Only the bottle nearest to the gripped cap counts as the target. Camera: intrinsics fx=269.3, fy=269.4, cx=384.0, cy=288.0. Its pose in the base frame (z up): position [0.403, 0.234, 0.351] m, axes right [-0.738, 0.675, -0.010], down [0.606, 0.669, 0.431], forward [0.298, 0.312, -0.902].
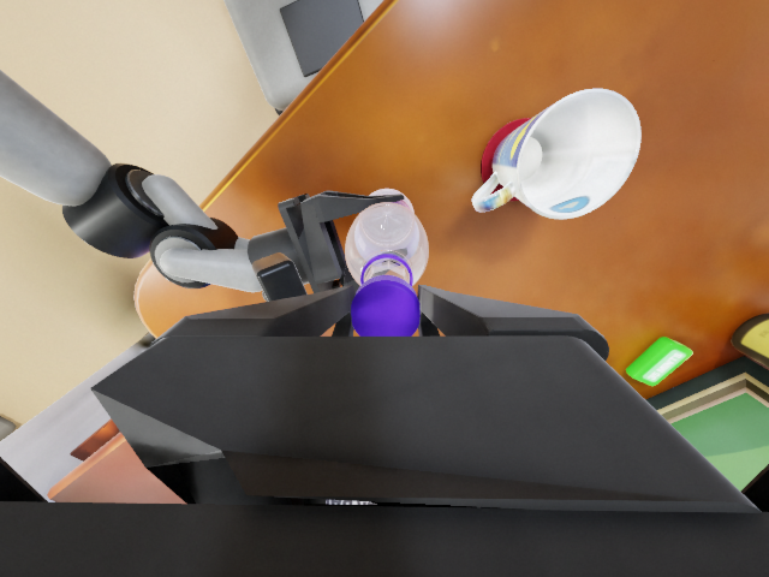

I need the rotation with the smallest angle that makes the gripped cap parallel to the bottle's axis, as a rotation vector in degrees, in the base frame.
[-6, 4, 0]
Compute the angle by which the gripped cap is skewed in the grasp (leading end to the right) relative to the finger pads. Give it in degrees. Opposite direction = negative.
0
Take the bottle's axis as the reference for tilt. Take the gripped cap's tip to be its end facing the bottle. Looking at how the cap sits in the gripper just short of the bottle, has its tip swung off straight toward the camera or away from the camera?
Its tip has swung 7° away from the camera.
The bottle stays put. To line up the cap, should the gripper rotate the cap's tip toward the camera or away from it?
Rotate the tip 7° toward the camera.
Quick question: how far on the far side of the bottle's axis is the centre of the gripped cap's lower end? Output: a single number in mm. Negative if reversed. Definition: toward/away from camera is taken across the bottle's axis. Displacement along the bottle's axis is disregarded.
-1
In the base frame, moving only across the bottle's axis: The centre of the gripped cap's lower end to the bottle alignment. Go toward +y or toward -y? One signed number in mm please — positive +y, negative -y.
+1
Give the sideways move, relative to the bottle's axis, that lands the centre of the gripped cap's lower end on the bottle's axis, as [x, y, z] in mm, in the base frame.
[0.1, 0.7, 0.0]
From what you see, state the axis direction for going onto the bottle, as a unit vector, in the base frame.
[0.00, 0.00, -1.00]
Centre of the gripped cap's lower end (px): x=385, y=306
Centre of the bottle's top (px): x=386, y=288
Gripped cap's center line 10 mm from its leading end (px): x=385, y=315
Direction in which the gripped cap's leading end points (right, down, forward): [0.02, -0.31, 0.95]
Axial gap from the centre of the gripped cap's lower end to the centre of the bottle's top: 20 mm
